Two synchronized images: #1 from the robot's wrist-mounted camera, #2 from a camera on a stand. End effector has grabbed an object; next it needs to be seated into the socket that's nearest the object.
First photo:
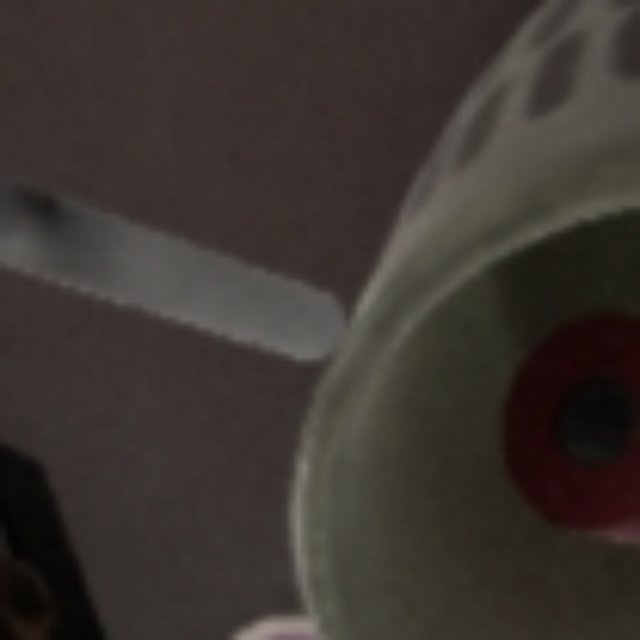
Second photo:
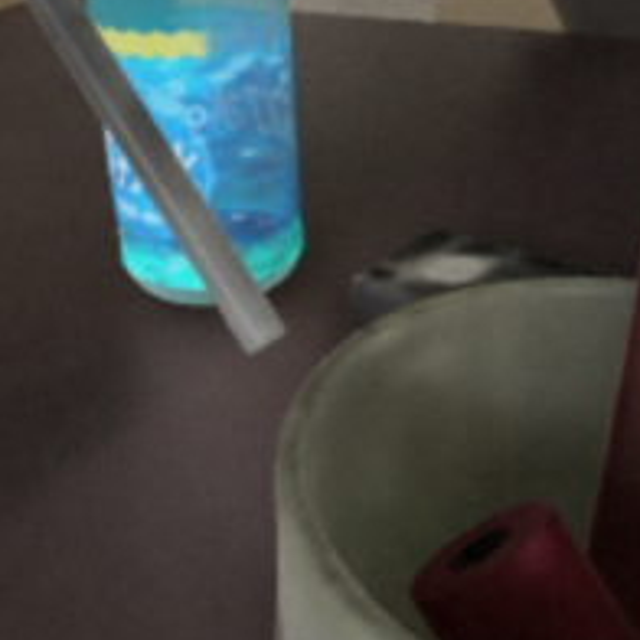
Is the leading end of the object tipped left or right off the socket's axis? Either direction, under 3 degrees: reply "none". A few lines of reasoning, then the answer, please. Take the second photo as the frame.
Leading end at (268, 344)
50 mm back along its center line: (85, 52)
If it were straight, that would be at (82, 53)
The difference has a component of 3.1 px right
At about 6.92 px/mm, that's 3.1 / 6.92 = 0.4 mm
Its rear end leans asin(0.4 / 50) = 0° that way
Answer: none
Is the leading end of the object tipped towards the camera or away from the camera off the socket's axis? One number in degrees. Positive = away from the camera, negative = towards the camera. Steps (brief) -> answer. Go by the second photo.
If it were straight, the object would be seen about 90° from end-on
It's seen about 91° from end-on
Its rear end leans 91 - 90 = 1° away from the camera, so its leading end points towards the camera
Answer: -1
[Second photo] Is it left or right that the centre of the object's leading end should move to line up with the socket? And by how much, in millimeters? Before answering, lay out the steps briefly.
Leading end at (268, 344), socket at (479, 548)
Gap along the axis ≈ 40.2 mm
Pushed straight in, it lands at (423, 587)
Its miss has a component of 68.4 px left
Scale that way ≈ 7.14 px/mm
Offset = 68.4 / 7.14 = 9.6 mm
Answer: right, 9.6 mm
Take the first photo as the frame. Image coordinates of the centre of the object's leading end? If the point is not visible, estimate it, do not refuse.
(319, 327)
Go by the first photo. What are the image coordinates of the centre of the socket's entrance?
(596, 421)
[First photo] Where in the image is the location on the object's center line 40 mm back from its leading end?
(28, 229)
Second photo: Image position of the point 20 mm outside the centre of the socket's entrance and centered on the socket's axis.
(402, 428)
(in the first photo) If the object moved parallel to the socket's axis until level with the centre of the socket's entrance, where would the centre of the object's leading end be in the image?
(524, 394)
